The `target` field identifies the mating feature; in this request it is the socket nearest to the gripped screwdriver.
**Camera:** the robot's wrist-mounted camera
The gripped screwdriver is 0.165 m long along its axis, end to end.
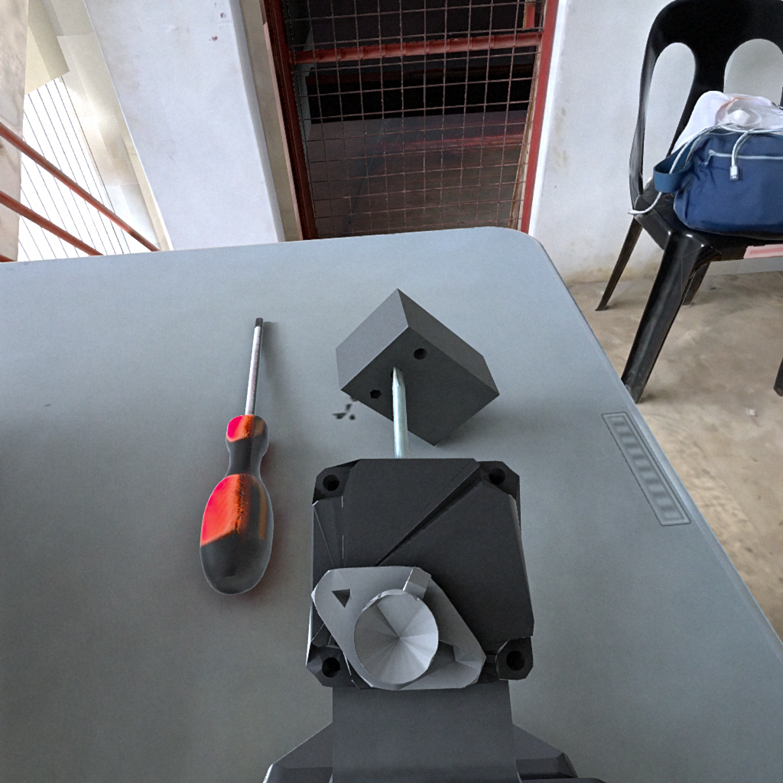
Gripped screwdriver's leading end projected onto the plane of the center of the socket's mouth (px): (397, 366)
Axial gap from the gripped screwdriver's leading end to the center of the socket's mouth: 2.2 mm

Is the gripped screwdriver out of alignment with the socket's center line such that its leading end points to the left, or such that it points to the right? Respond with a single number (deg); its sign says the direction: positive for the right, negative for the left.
8.1

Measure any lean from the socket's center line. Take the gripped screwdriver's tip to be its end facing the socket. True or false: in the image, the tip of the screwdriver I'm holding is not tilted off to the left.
True
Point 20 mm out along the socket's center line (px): (403, 401)
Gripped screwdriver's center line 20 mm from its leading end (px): (399, 402)

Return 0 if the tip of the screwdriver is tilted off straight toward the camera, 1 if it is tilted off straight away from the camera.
0

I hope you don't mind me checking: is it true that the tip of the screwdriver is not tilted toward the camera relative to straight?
No
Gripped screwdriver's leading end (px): (397, 369)

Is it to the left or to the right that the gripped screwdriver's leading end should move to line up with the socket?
Left

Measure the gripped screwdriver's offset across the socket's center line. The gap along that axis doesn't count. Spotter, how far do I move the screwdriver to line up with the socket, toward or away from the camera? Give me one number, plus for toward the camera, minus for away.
-4.8 mm
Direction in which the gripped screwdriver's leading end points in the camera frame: [-0.03, -0.78, 0.62]
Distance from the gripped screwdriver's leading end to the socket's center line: 4.9 mm
